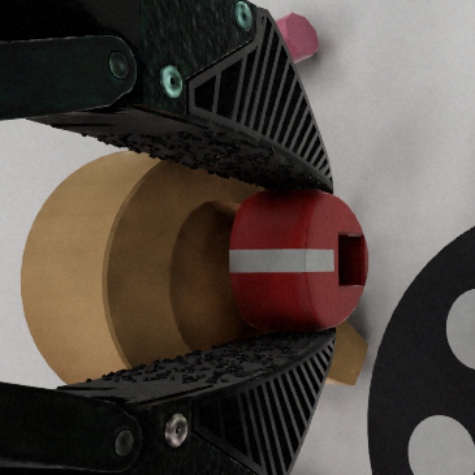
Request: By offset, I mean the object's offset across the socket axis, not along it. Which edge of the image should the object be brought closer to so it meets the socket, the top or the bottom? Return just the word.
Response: bottom
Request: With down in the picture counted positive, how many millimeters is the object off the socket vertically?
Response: -4.8 mm
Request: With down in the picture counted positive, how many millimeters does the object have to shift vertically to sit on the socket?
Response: 4.8 mm
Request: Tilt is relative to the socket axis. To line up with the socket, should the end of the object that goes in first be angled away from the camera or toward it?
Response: away
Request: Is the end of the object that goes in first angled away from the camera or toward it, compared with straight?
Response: toward
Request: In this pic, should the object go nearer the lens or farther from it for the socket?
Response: Nearer
